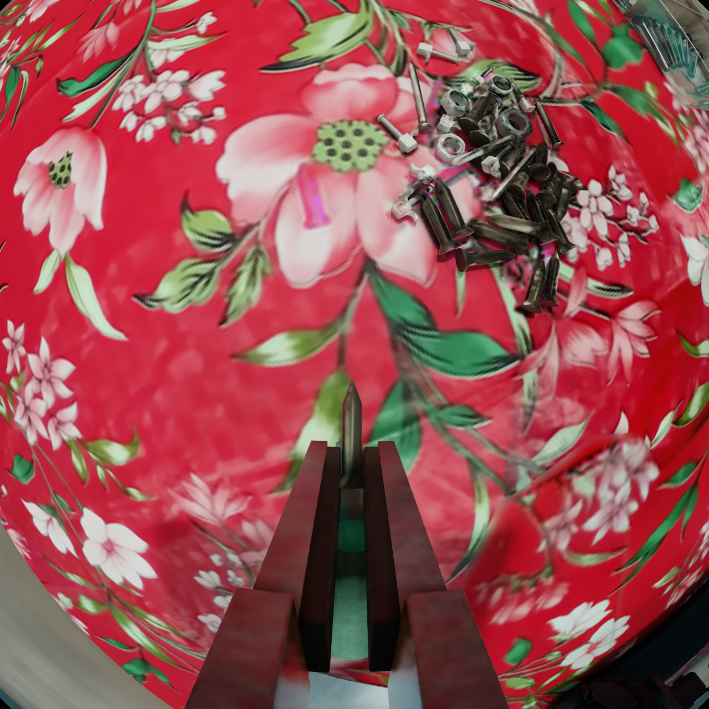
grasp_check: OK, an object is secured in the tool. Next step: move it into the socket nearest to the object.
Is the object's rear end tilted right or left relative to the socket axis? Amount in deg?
left, 1 degree
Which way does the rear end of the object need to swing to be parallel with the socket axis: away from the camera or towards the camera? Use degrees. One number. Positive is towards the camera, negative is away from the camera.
+21
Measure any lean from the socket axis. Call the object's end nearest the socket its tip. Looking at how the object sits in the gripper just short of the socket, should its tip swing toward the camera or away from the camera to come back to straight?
Its tip should swing 21° away from the camera.
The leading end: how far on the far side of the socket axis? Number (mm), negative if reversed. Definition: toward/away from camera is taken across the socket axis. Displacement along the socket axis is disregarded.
+9.3
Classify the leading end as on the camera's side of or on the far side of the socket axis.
far side
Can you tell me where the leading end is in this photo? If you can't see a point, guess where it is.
(352, 485)
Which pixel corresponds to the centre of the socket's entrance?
(352, 534)
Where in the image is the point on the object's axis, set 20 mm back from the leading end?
(352, 398)
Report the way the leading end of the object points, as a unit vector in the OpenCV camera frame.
[0.00, 0.97, -0.22]
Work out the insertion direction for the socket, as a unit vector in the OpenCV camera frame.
[-0.02, 0.99, 0.13]
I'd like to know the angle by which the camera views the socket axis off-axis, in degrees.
52 degrees
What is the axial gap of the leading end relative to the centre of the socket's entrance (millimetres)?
6.9 mm
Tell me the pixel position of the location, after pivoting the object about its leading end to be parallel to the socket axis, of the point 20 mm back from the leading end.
(353, 401)
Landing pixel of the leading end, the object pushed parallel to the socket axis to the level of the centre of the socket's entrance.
(351, 510)
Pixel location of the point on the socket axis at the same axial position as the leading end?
(352, 508)
